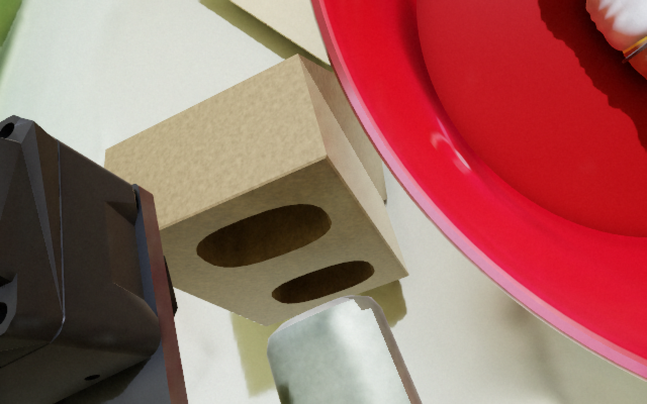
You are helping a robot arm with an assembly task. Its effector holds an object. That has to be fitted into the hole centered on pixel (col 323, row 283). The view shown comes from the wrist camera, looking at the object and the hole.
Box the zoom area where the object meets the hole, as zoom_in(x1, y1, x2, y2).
zoom_in(110, 64, 450, 404)
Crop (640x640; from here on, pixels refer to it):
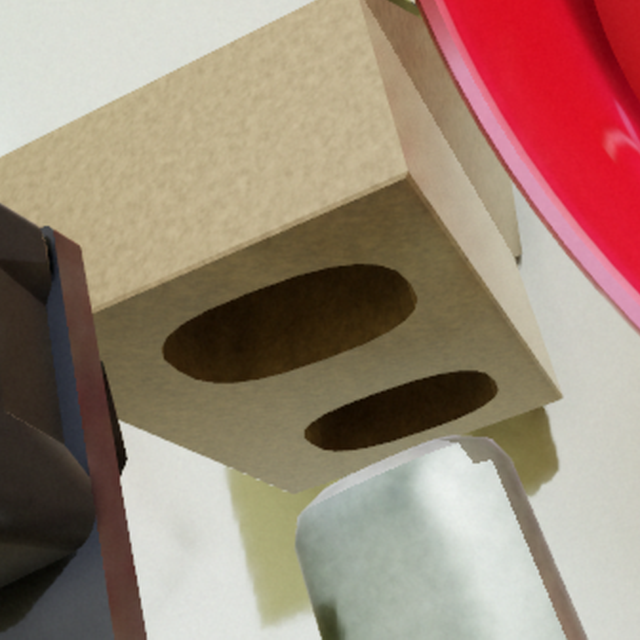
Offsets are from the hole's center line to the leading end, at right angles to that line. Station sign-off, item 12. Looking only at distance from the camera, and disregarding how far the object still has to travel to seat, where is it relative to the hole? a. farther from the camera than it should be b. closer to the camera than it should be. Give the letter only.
b
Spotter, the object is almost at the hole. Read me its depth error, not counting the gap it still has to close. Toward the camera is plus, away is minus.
+20.0 mm
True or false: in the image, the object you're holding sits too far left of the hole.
True
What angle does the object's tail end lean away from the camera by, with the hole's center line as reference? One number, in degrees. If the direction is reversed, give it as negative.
8
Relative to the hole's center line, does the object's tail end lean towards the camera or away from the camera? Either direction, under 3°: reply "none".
Away
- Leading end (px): (391, 466)
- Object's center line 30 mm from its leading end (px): (446, 619)
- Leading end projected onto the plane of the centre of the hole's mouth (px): (373, 383)
